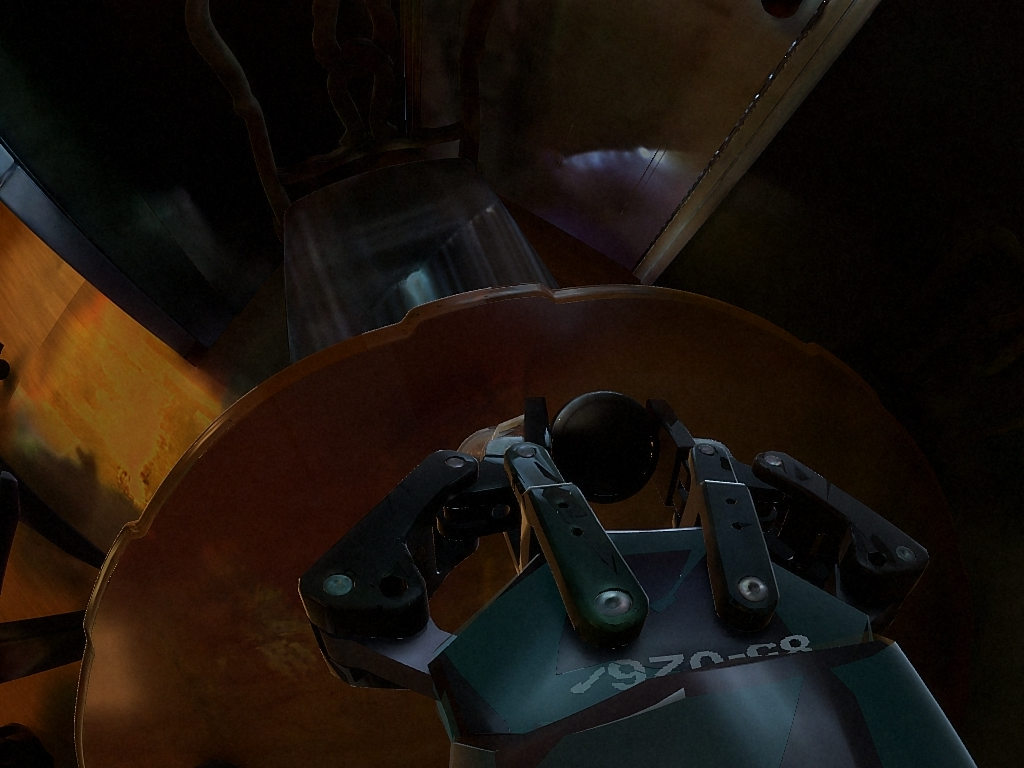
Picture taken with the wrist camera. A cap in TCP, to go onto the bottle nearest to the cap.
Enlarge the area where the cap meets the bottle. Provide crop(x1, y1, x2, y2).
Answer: crop(410, 310, 670, 570)
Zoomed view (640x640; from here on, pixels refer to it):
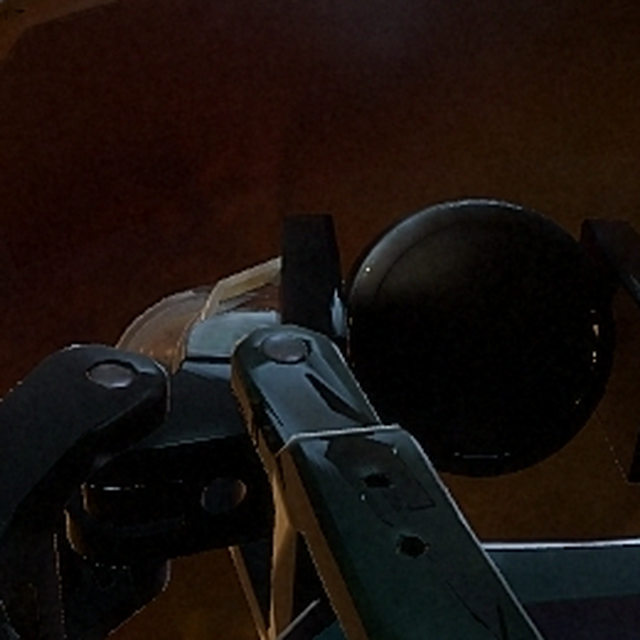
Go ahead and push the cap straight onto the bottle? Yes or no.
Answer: No. Tilt the cap's rear end 7° right and 15° up in the image, pivoting on its leading end. Shift the cap 19 mm left and 2 mm up in the image. Then push it straight on.
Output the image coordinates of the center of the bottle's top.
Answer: (285, 346)
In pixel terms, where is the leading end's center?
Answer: (457, 328)
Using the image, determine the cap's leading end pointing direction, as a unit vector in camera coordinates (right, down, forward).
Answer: [-0.02, 0.04, 1.00]
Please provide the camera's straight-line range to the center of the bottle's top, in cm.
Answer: 18.7 cm
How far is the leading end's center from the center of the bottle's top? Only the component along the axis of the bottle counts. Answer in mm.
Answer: Can't tell exactly from nearly end-on: about 22 to 42 mm. A look from the side would settle it.
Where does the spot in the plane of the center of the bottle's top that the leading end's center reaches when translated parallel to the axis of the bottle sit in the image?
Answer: (402, 357)
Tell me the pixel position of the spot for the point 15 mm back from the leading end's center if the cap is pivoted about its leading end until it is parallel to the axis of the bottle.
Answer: (494, 308)
